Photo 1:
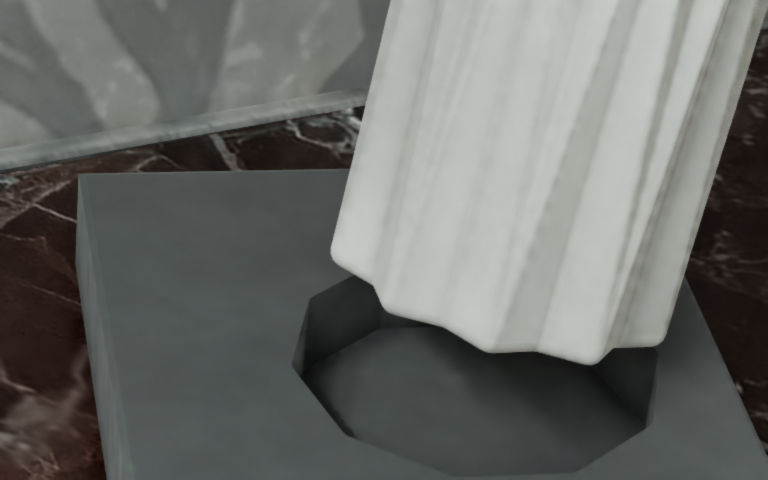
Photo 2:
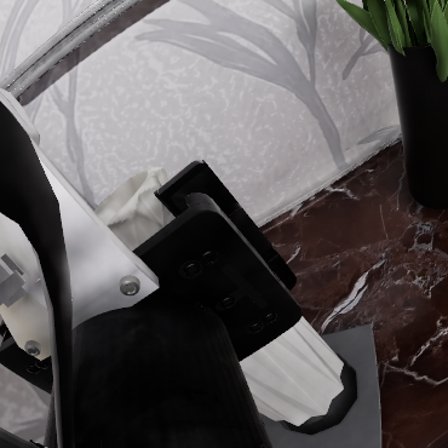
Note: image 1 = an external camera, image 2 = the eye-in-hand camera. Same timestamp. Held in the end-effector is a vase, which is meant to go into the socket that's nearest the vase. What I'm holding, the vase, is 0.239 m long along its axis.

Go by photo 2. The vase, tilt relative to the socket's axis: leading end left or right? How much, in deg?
7° right
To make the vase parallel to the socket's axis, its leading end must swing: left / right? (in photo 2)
left
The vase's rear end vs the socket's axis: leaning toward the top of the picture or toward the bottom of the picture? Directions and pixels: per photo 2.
up
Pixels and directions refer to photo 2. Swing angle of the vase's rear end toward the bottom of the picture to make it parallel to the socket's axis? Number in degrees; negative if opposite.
12
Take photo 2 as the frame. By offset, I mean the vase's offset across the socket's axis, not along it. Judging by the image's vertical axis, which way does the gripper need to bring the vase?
Down
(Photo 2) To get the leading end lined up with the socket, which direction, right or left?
right
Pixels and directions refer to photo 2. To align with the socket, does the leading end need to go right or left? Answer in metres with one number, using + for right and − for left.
0.0034
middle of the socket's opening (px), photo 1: x=477, y=359
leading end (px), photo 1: x=497, y=286
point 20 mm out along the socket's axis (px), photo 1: x=487, y=290
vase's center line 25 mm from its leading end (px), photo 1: x=524, y=189
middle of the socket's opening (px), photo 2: x=312, y=391
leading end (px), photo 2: x=303, y=385
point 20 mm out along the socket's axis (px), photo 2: x=307, y=388
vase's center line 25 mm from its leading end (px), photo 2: x=292, y=376
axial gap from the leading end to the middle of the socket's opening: 0.0181 m
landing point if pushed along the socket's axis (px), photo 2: x=308, y=389
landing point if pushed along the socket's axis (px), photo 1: x=488, y=347
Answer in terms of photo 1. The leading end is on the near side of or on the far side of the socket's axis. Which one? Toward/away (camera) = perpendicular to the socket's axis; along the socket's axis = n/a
far side
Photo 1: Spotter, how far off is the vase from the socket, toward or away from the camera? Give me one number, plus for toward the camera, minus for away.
-5.2 mm
